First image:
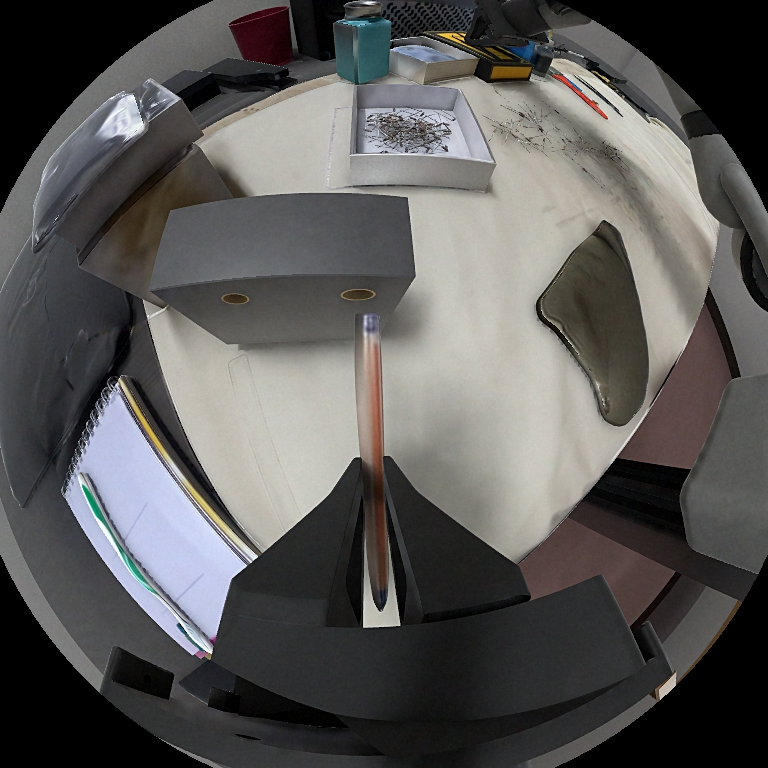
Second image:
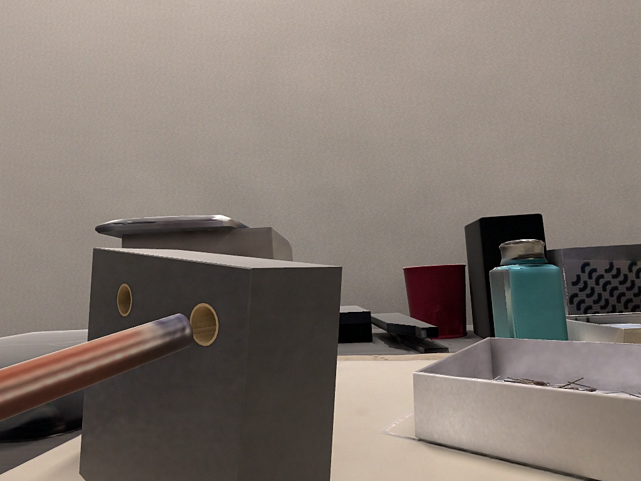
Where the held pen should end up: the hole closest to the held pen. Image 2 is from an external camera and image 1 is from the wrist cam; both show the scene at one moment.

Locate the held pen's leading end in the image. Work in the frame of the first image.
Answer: (367, 314)

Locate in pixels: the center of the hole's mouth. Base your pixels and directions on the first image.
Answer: (358, 294)

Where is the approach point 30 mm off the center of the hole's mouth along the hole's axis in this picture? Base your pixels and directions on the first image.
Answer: (360, 372)

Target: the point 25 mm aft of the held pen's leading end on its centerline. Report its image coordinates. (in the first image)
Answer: (369, 380)

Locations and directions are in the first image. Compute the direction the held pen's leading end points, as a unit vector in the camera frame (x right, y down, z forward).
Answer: [-0.03, -1.00, -0.09]

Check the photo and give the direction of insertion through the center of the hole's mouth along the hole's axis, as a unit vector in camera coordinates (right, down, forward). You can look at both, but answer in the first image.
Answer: [-0.04, -1.00, 0.09]

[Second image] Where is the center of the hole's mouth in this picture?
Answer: (203, 324)

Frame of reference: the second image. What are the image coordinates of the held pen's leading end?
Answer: (183, 330)

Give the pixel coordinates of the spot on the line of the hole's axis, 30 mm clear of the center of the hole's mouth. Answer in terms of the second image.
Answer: (79, 341)

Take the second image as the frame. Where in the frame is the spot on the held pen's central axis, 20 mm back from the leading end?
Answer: (97, 360)

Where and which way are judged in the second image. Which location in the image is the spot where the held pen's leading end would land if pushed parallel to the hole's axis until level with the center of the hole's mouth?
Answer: (210, 326)

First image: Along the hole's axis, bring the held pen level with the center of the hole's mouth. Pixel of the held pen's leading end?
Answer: (366, 294)

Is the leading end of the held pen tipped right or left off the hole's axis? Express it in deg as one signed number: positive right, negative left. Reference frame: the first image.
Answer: 0

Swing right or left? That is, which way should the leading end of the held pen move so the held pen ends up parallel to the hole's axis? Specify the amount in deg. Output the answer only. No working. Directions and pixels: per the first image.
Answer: 0°

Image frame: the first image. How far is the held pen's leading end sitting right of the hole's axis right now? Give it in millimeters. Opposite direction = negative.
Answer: 3.3

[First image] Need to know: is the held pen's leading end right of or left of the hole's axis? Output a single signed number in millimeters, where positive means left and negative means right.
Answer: -3.3

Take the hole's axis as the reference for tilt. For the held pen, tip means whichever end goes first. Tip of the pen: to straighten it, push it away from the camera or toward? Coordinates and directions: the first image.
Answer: Away

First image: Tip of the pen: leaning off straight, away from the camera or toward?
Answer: Toward

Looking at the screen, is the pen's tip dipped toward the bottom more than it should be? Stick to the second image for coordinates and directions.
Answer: No

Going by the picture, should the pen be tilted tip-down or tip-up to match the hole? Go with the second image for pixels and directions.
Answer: tip-down

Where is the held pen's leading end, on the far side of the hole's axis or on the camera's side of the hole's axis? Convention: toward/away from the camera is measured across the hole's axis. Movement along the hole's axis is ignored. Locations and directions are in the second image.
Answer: camera's side

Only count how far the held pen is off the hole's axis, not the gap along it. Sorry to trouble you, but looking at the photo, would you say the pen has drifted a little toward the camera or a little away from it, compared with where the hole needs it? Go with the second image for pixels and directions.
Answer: toward
